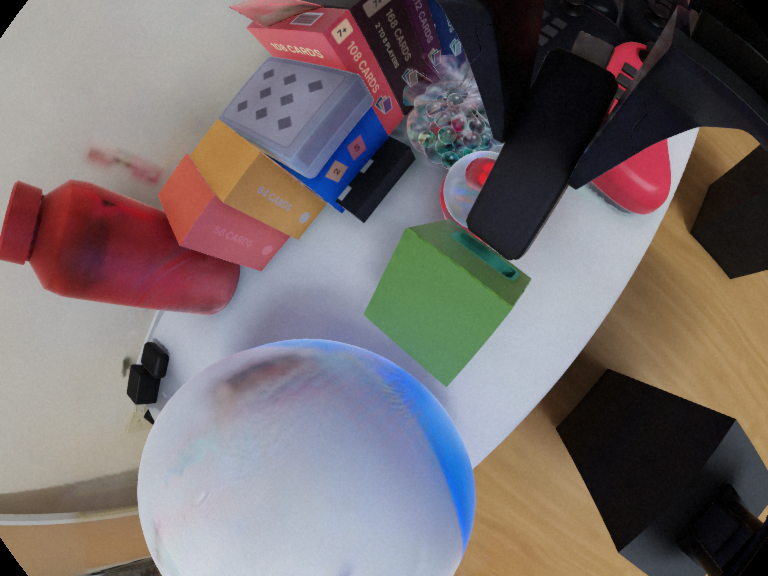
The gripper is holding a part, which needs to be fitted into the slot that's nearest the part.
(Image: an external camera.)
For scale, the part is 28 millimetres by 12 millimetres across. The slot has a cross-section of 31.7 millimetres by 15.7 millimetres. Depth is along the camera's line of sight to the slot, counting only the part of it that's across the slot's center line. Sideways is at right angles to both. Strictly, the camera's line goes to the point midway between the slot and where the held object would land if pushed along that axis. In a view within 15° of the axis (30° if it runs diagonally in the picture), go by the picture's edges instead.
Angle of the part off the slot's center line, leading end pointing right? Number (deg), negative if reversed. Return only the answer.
1

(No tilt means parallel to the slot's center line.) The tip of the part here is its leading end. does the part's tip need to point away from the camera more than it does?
no

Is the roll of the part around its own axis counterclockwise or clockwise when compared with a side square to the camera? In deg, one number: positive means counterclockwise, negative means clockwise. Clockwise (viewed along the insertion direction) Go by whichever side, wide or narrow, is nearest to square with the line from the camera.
-14

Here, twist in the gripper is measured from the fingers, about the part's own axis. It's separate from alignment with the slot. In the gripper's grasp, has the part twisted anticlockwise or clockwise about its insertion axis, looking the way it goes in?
Clockwise

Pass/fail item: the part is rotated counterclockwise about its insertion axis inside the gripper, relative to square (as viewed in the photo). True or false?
False

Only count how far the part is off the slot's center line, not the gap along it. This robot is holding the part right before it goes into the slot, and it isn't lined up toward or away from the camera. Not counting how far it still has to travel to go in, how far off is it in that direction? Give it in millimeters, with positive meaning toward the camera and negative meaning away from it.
+9.4 mm

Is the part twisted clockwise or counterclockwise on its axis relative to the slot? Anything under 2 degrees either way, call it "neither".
Clockwise

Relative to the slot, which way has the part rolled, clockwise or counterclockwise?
Clockwise

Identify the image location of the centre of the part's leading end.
(491, 243)

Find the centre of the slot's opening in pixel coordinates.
(485, 254)

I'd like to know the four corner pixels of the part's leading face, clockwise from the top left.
(464, 229), (475, 225), (517, 257), (508, 264)

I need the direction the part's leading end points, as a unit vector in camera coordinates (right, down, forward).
[-0.31, 0.71, 0.63]

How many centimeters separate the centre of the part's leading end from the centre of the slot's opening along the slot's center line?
0.85 cm

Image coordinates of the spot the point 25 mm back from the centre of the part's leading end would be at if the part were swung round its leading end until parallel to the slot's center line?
(522, 192)

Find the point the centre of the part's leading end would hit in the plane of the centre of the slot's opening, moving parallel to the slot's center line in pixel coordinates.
(481, 259)
